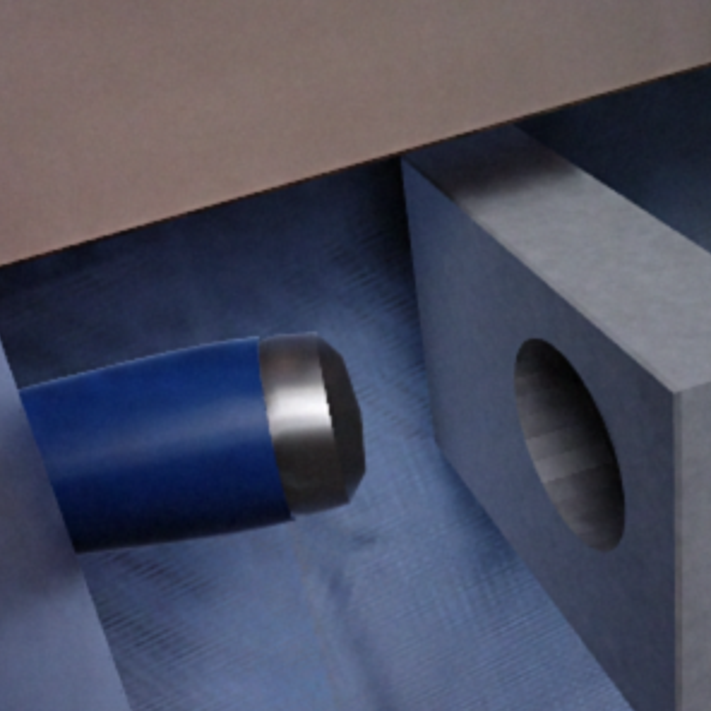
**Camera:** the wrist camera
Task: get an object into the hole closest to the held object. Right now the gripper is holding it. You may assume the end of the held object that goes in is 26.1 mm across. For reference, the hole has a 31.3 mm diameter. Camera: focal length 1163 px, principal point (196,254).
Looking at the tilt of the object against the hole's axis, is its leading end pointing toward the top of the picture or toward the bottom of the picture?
down

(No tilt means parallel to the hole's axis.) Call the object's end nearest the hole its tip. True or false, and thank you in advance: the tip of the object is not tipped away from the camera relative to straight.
True

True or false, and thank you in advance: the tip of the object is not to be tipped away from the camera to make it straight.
False

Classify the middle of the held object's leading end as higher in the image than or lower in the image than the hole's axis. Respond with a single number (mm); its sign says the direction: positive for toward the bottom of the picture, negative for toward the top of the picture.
-12.4
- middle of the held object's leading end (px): (361,411)
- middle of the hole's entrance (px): (565,443)
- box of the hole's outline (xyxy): [513, 338, 625, 551]
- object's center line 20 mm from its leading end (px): (222,437)
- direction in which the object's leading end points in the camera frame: [0.97, -0.20, -0.12]
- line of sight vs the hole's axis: 69 degrees
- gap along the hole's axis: 27.6 mm
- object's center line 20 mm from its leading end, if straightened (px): (225,452)
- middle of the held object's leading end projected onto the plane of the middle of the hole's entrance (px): (542,357)
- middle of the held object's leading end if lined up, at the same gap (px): (385,499)
